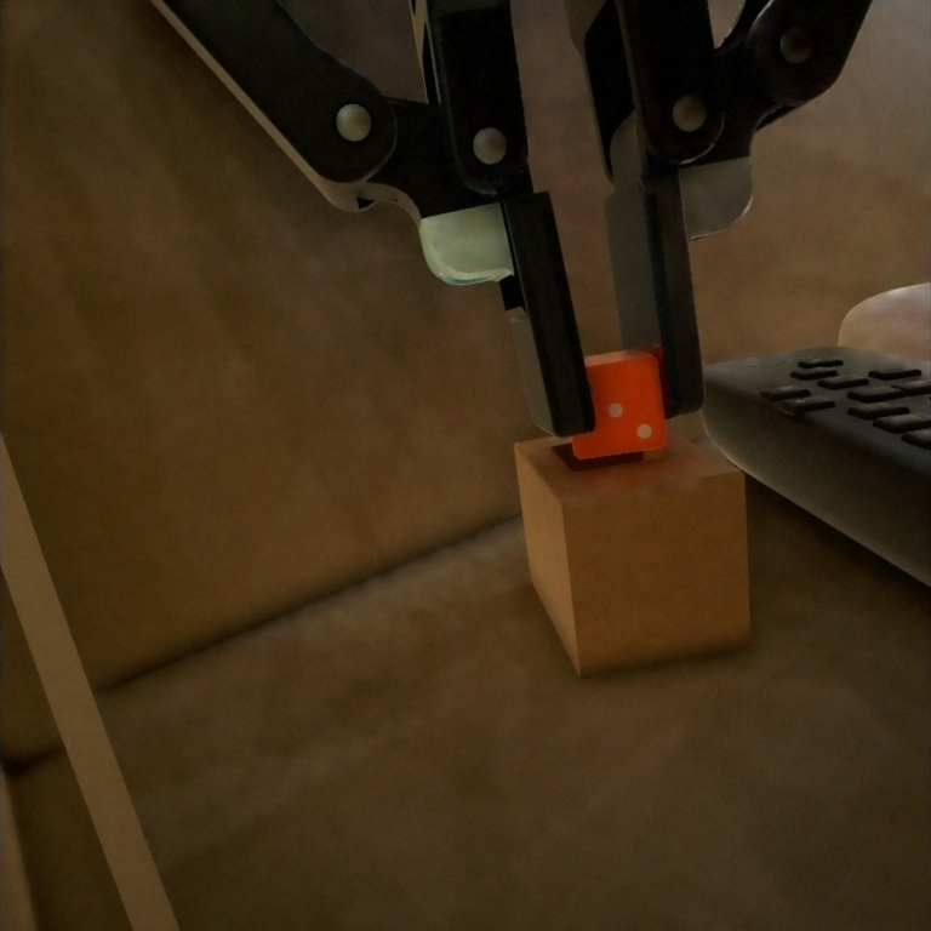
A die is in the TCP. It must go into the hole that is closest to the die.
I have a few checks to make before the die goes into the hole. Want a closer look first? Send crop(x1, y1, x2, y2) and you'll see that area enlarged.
crop(500, 250, 750, 500)
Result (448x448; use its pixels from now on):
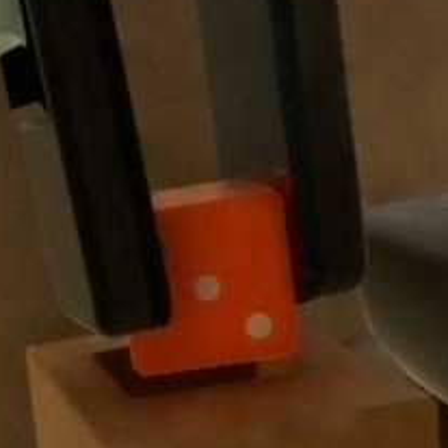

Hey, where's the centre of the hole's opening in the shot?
(195, 360)

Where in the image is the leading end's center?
(212, 350)

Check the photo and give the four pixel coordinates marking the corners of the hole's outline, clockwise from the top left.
(87, 353), (250, 325), (316, 367), (132, 400)

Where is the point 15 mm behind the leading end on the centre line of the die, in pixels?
(191, 197)

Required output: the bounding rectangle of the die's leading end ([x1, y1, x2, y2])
[132, 321, 302, 381]

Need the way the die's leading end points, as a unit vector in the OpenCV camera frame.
[0.18, 0.96, 0.23]

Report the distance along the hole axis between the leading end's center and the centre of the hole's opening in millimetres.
1.2 mm

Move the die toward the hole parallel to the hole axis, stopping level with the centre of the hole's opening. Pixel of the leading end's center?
(213, 361)

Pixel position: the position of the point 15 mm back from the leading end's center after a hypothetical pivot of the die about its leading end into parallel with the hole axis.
(198, 197)

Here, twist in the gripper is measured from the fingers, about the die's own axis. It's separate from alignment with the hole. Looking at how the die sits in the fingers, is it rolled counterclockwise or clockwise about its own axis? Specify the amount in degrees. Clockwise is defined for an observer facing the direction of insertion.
clockwise, 13.0°

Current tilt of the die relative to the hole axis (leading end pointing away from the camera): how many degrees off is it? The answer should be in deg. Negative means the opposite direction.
-2.2

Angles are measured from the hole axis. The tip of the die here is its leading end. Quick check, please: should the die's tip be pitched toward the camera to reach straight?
No

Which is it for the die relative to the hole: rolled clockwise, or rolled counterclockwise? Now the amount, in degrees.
clockwise, 14.2°

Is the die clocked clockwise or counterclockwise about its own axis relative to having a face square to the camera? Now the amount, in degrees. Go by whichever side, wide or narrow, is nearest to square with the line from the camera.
counterclockwise, 2.2°
